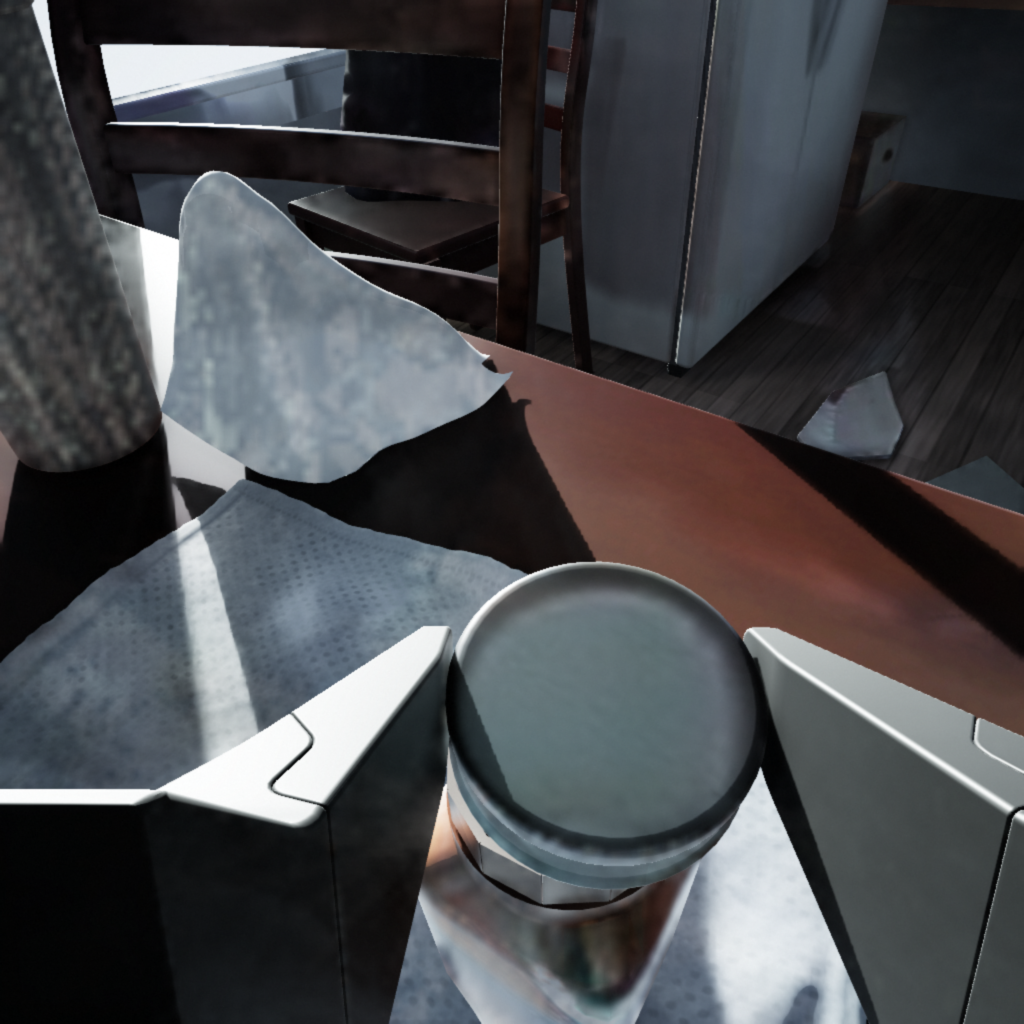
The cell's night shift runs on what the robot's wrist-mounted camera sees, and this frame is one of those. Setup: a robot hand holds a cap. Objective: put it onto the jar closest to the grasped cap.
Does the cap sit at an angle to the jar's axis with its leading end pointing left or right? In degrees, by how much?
left, 3 degrees
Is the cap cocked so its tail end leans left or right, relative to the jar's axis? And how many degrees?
right, 3 degrees
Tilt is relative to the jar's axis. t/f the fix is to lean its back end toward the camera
false
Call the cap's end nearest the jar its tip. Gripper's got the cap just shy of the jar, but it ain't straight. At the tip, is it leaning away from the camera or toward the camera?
Away
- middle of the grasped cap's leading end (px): [597, 729]
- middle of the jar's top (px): [565, 754]
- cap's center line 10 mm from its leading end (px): [603, 696]
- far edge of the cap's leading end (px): [602, 606]
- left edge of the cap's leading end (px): [450, 715]
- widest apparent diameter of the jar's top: 243 px
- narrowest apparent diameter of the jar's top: 217 px
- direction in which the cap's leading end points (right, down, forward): [0.00, 0.66, 0.75]
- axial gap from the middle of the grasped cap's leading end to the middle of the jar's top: 0.0066 m
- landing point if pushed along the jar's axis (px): [595, 755]
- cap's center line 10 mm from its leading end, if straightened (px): [600, 686]
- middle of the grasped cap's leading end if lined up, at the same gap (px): [566, 728]
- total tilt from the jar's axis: 9 degrees
